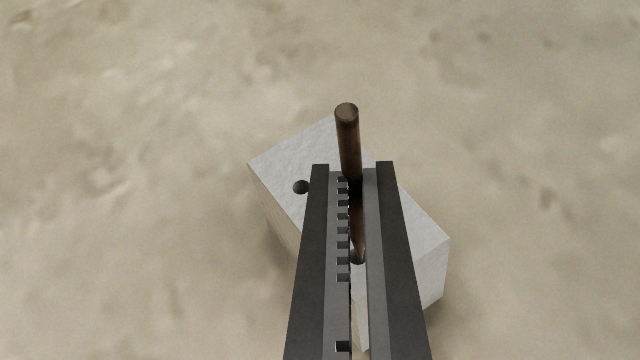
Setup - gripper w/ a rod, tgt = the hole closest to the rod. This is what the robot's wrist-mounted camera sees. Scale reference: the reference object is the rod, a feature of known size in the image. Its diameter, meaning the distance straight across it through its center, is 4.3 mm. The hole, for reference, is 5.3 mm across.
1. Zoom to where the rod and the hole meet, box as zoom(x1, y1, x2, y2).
zoom(310, 190, 420, 300)
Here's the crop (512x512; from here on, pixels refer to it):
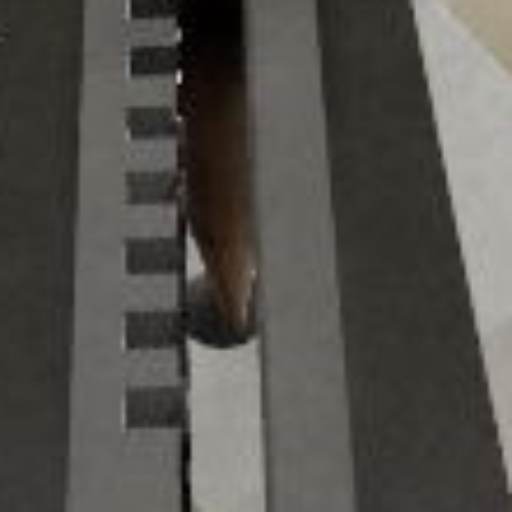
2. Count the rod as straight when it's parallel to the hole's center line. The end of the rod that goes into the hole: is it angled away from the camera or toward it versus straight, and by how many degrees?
Away from the camera, 4.1°
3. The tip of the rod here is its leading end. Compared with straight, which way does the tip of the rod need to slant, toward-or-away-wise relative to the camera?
Toward the camera
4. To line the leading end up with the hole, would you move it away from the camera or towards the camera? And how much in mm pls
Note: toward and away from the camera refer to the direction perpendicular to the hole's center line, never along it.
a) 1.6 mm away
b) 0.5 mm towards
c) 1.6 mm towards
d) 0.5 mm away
a
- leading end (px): (235, 328)
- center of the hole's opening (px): (223, 307)
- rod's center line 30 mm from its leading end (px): (212, 78)
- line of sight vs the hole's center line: 28.5 degrees
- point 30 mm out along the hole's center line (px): (190, 19)
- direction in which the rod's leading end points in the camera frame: [0.10, 0.52, 0.85]
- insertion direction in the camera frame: [0.11, 0.58, 0.81]
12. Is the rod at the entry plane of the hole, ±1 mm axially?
yes
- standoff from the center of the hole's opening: 0.3 mm
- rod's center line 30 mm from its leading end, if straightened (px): (204, 42)
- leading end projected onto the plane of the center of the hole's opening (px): (236, 331)
